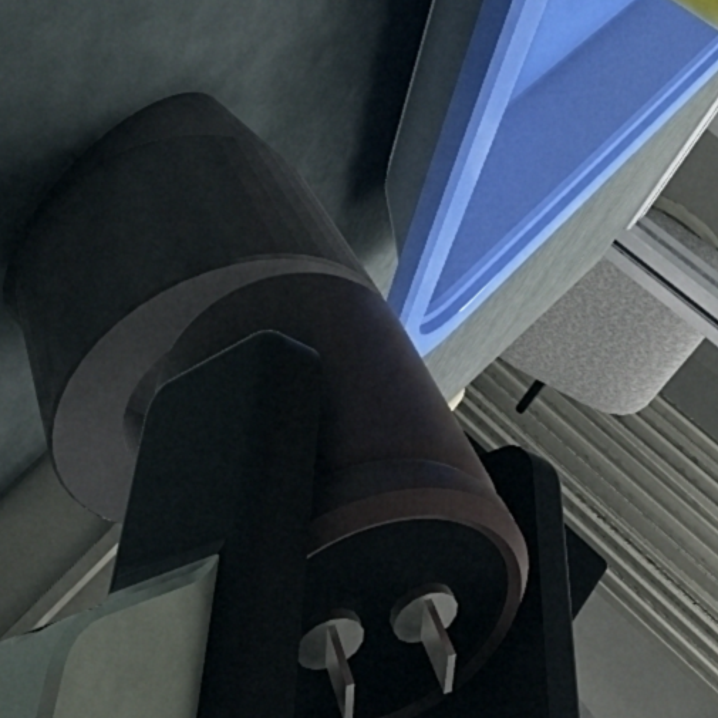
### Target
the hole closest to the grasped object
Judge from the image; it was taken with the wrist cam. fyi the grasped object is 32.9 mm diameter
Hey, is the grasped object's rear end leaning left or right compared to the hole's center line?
left
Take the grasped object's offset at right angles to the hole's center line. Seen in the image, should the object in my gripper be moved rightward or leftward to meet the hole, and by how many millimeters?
Leftward, 7.3 mm
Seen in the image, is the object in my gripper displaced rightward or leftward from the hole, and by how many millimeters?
Rightward, 7.3 mm
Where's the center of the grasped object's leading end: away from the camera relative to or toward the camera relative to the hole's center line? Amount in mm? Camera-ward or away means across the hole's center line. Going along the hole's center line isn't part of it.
20.4 mm toward
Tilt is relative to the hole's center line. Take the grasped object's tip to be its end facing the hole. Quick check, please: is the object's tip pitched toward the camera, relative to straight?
No
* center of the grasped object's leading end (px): (283, 376)
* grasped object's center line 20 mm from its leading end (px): (325, 488)
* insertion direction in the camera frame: [-0.43, -0.50, 0.75]
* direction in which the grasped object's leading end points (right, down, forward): [-0.34, -0.43, 0.84]
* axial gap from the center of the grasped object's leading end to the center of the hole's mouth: 17.6 mm
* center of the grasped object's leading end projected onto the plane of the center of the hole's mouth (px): (242, 292)
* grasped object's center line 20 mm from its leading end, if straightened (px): (343, 495)
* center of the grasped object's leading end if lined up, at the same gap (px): (274, 490)
